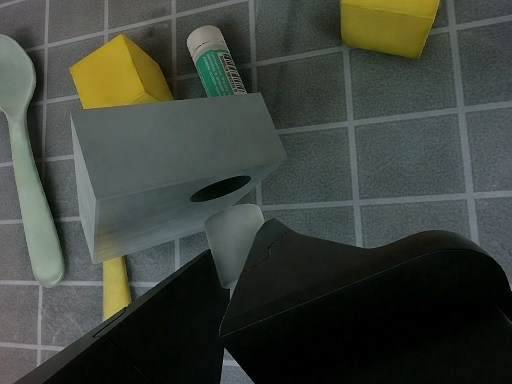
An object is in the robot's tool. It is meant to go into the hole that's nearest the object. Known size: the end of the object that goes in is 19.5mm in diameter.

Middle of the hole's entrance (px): (220, 189)
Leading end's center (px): (231, 216)
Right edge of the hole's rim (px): (251, 178)
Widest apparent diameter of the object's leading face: 59 px
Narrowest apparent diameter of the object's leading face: 19 px
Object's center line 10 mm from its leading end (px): (240, 245)
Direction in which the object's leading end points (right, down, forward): [-0.31, -0.88, 0.37]
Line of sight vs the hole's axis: 77 degrees
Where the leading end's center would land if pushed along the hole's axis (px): (222, 192)
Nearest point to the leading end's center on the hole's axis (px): (230, 215)
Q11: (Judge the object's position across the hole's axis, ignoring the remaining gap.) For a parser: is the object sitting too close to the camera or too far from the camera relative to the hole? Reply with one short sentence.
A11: It is too far from the camera.
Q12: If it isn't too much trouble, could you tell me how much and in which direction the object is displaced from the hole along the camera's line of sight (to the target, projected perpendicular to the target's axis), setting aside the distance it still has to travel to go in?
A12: 5 mm away from the camera
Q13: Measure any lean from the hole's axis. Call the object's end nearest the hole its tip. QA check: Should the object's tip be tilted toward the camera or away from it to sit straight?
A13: The tip should be tilted 10° toward the camera.
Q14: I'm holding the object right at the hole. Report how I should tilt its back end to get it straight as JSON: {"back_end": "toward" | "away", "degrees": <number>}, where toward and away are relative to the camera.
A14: {"back_end": "away", "degrees": 10}
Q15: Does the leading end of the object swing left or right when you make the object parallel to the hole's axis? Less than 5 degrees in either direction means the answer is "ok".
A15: ok
